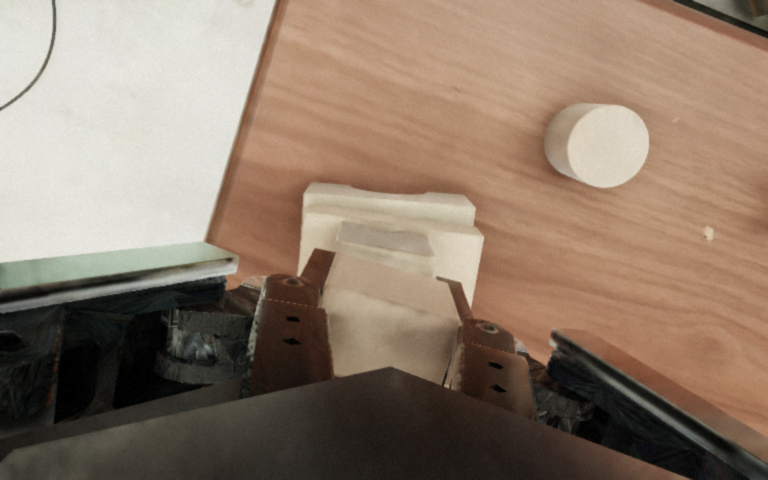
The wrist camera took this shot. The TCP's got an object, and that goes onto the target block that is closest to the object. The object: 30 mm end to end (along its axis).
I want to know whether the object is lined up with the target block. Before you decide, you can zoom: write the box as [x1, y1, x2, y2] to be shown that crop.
[280, 170, 510, 400]
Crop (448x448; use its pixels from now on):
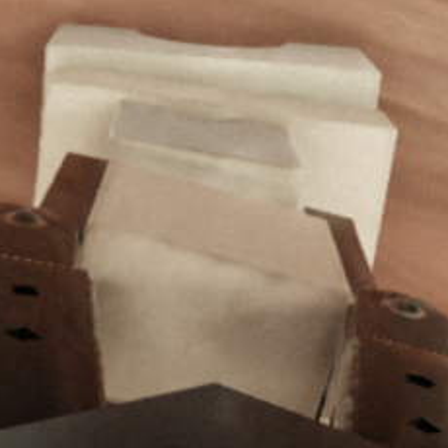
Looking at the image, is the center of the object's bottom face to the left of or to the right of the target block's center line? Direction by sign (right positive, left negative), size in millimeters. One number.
0
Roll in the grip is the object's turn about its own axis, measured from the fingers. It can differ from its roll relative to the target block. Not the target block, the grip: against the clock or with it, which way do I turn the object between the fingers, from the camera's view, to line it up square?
against
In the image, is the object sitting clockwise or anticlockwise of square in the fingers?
clockwise
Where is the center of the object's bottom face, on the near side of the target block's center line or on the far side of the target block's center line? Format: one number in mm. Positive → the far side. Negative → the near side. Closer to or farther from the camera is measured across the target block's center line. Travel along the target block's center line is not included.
-2
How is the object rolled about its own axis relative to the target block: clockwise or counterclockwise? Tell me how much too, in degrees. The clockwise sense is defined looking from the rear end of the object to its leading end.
6.1° clockwise
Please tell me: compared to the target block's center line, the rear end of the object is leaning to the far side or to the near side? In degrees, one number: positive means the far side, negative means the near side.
-1.1
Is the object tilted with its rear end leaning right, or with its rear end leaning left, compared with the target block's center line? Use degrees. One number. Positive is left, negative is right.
1.3
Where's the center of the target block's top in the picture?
x=190, y=246
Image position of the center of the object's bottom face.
x=189, y=291
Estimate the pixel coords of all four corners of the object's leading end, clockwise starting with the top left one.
x=110, y=157, x=329, y=218, x=265, y=418, x=53, y=361
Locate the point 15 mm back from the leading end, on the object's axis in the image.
x=187, y=332
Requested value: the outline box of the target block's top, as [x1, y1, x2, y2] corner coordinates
[77, 135, 306, 353]
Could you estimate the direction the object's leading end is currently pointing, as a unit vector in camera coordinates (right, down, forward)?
[0.00, -0.20, 0.98]
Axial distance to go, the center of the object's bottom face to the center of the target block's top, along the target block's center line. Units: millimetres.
23 mm
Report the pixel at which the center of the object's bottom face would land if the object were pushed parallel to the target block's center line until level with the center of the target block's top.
x=188, y=236
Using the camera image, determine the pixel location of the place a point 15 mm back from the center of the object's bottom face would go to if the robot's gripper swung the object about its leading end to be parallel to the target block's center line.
x=190, y=334
